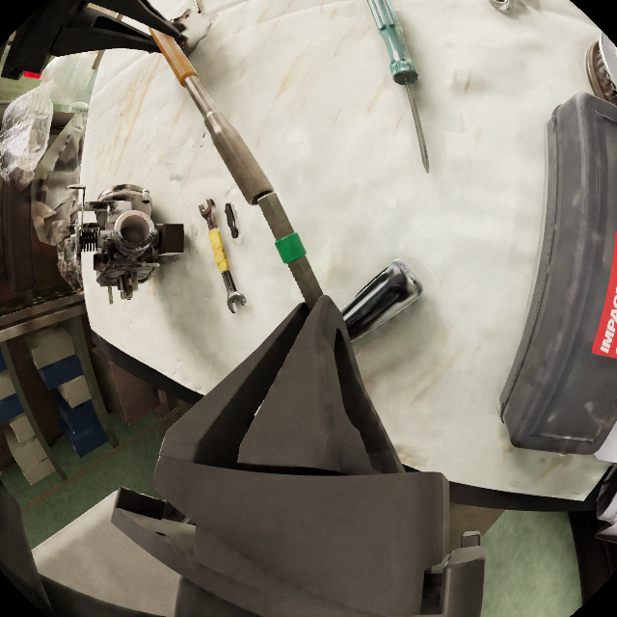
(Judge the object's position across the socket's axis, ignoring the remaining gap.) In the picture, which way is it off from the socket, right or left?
right

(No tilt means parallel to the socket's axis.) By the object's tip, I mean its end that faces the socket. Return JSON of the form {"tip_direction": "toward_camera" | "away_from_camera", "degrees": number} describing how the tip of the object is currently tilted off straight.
{"tip_direction": "toward_camera", "degrees": 14.0}

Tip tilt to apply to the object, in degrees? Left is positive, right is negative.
+5.1°

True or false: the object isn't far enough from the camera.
True

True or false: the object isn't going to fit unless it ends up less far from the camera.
False
